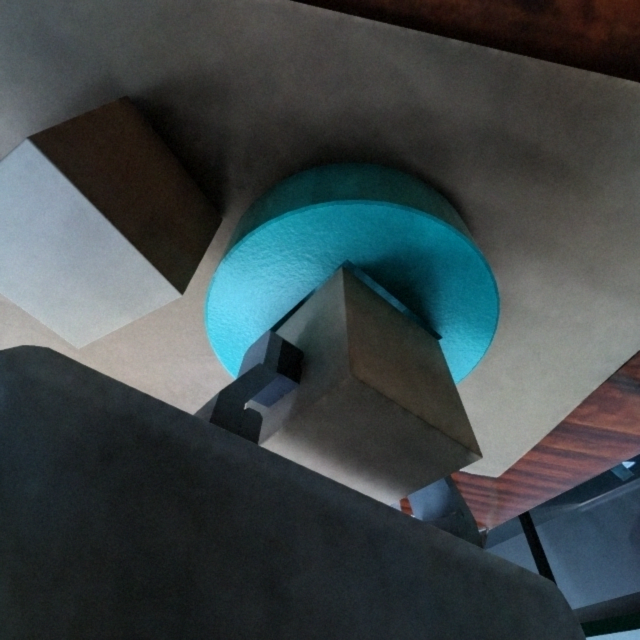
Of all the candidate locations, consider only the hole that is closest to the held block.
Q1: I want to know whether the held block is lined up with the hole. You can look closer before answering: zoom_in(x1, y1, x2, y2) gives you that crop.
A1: zoom_in(180, 160, 510, 490)
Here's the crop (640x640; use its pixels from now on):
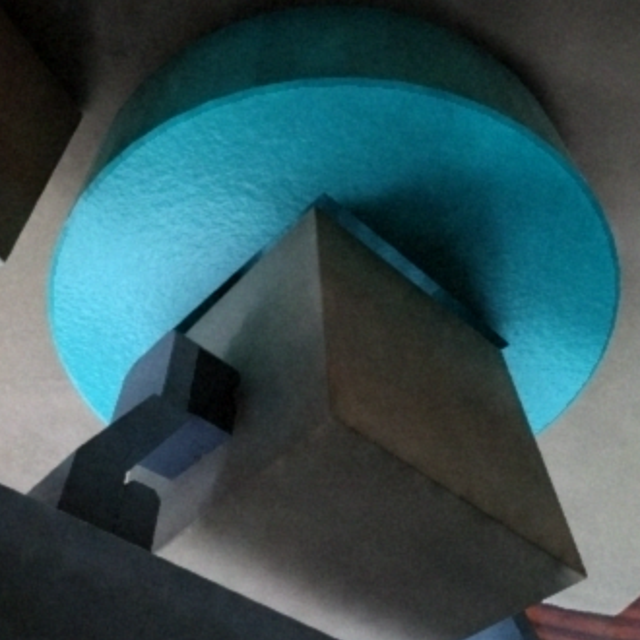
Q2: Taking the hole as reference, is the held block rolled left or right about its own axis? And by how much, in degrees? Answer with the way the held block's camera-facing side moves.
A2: left, 1.2°
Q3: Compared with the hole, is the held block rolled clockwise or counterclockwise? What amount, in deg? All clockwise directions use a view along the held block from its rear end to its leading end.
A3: counterclockwise, 1.2°
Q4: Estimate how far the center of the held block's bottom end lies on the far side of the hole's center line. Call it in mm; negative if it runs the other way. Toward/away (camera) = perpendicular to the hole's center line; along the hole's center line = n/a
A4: 0
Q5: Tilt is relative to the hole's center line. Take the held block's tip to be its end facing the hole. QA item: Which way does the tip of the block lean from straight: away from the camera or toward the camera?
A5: The tip leans 4.0° away from the camera.
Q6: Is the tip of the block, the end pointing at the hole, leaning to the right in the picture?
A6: No
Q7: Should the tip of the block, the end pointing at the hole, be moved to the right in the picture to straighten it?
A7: Yes
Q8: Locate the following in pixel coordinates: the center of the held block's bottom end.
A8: (325, 359)
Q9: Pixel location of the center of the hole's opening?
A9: (327, 347)
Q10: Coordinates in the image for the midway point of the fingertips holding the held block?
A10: (328, 448)
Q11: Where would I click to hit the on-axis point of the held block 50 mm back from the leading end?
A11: (341, 541)
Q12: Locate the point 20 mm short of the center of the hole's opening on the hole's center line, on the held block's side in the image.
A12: (330, 410)
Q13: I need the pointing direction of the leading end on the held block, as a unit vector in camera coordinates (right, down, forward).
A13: [0.00, -0.60, 0.80]
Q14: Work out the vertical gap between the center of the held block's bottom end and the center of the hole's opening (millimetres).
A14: 4 mm
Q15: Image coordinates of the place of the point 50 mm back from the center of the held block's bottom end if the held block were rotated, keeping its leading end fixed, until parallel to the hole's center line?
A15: (333, 552)
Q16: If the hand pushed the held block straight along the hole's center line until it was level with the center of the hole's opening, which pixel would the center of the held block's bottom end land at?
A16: (324, 348)
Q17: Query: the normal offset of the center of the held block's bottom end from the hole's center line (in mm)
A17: 1 mm
